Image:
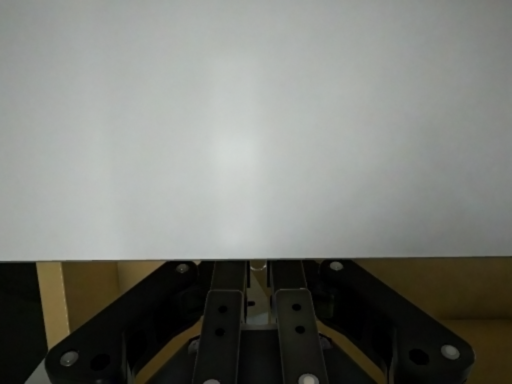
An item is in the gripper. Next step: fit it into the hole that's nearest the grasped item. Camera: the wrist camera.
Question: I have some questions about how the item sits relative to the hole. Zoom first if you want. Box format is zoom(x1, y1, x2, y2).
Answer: zoom(220, 230, 320, 330)
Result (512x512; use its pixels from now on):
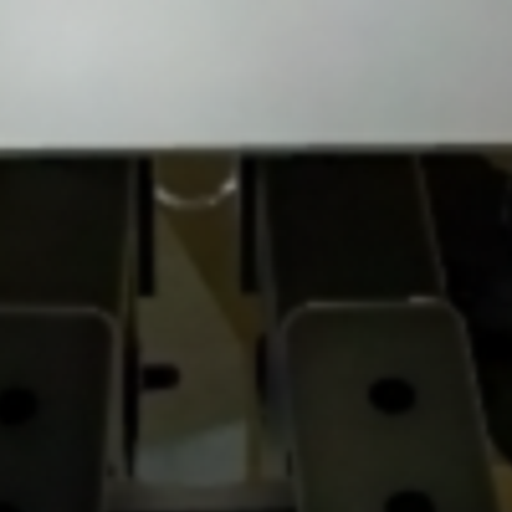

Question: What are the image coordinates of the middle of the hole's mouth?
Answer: [103, 378]

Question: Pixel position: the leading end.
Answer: [193, 209]

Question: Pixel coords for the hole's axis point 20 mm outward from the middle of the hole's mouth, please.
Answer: [101, 202]

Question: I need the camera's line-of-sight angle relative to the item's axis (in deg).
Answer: 57

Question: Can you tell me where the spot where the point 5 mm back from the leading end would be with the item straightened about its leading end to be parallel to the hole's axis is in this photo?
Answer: [194, 163]

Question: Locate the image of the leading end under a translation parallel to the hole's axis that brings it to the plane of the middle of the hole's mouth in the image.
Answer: [193, 406]

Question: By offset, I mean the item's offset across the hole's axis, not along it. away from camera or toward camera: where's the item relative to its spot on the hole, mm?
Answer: toward camera, 5.9 mm

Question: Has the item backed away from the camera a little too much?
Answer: No

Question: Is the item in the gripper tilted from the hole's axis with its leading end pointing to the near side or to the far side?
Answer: Far side
